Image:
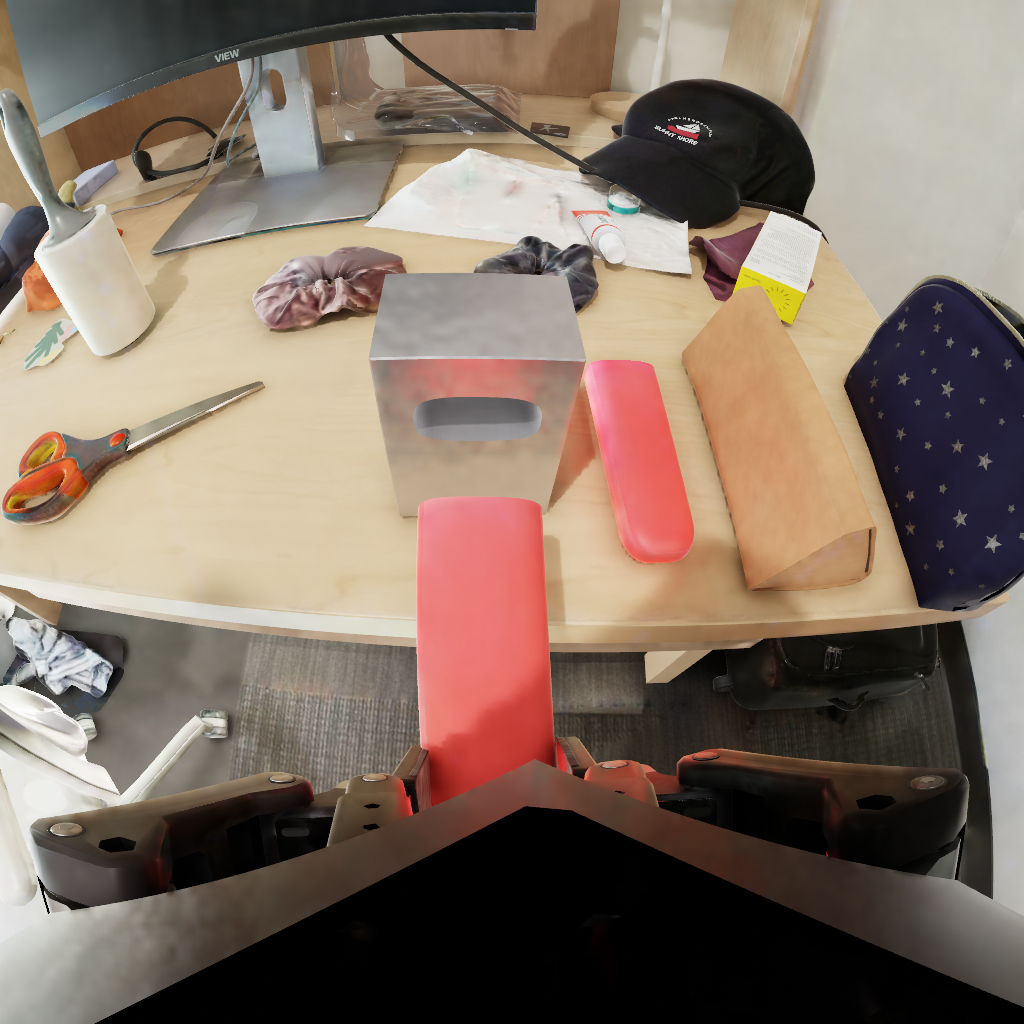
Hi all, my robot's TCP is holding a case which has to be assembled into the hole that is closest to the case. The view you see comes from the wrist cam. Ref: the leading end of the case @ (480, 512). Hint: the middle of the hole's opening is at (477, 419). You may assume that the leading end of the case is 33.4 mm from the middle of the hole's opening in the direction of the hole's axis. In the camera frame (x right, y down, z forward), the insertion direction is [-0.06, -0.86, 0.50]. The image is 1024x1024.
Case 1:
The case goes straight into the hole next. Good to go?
Not yet. Swing the case's tail end 2 degrees away from the camera, pivoting on its leading end. Shift the case 9.8 mm toward the camera. Then guide it straight in.
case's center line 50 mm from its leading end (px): (484, 653)
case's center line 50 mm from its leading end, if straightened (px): (485, 655)
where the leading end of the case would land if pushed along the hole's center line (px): (478, 436)
